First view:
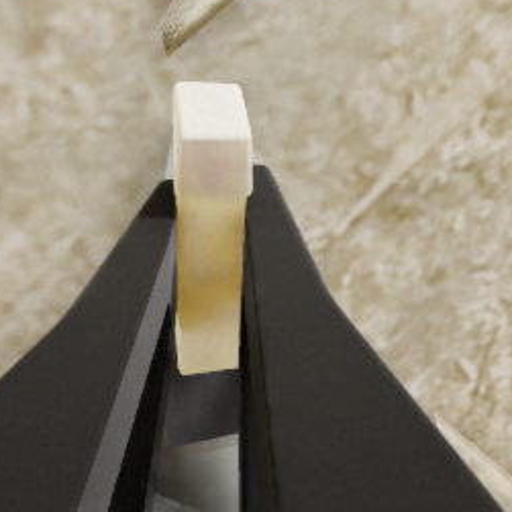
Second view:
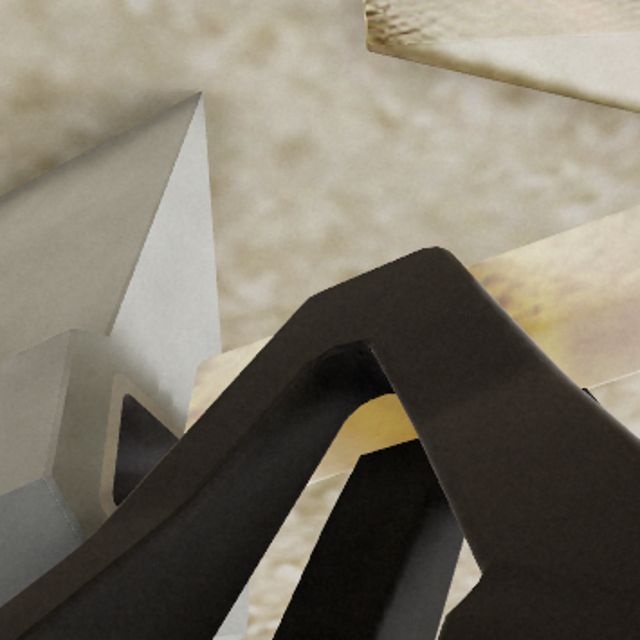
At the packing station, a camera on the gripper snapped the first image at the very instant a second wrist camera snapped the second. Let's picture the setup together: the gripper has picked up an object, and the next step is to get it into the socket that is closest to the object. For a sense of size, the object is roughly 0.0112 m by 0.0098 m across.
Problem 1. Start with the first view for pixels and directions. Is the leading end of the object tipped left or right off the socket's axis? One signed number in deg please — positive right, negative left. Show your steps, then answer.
Leading end at (212, 341)
30 mm back along its center line: (212, 200)
If it were straight, that would be at (214, 182)
The difference has a component of 1.3 px left
At about 7.38 px/mm, that's 1.3 / 7.38 = 0.2 mm
Its back end leans asin(0.2 / 30) = 0° that way
Final answer: 0

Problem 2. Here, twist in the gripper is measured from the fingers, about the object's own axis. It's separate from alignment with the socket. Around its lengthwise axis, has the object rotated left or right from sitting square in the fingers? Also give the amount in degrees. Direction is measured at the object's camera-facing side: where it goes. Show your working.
Across its leading end, its midline runs from (175, 346) to (249, 335)
Square in the fingers, that would run from (176, 340) to (249, 341)
So it's rolled about 9° right
Final answer: right, 9°

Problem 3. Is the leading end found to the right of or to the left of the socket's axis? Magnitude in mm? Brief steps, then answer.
Leading end at (212, 341), socket at (210, 392)
Gap along the axis ≈ 5.2 mm
Pushed straight in, it lands at (212, 365)
Its miss has a component of 1.7 px right
Scale that way ≈ 6.65 px/mm
Offset = 1.7 / 6.65 = 0.3 mm
Final answer: right, 0.3 mm

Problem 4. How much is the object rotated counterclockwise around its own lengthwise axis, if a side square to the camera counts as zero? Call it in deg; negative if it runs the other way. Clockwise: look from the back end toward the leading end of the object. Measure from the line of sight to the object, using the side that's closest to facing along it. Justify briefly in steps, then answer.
Across its leading end, its midline runs from (175, 346) to (249, 335)
Square to the camera, that would run from (175, 343) to (249, 338)
So it's rolled about 5° counterclockwise
Final answer: 5

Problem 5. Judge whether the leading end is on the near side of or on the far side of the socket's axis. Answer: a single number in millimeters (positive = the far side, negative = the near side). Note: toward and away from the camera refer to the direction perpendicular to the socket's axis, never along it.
4.1

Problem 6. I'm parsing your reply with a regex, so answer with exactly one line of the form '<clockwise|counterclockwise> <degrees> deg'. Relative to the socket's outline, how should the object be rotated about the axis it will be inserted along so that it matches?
counterclockwise 2 deg

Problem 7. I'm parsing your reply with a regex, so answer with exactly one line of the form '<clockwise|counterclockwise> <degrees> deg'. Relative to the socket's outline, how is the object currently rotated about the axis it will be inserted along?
clockwise 2 deg

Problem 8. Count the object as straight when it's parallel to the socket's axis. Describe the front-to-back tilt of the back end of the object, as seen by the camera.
Leaning toward the camera
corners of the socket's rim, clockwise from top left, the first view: (159, 360), (249, 343), (266, 427), (166, 449)
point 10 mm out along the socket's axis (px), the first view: (211, 343)
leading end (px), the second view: (216, 435)
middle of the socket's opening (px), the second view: (163, 483)
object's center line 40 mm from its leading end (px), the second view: (608, 299)
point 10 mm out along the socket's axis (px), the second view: (253, 446)
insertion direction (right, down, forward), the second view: [-0.86, 0.40, 0.32]
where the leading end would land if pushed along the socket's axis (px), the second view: (172, 454)
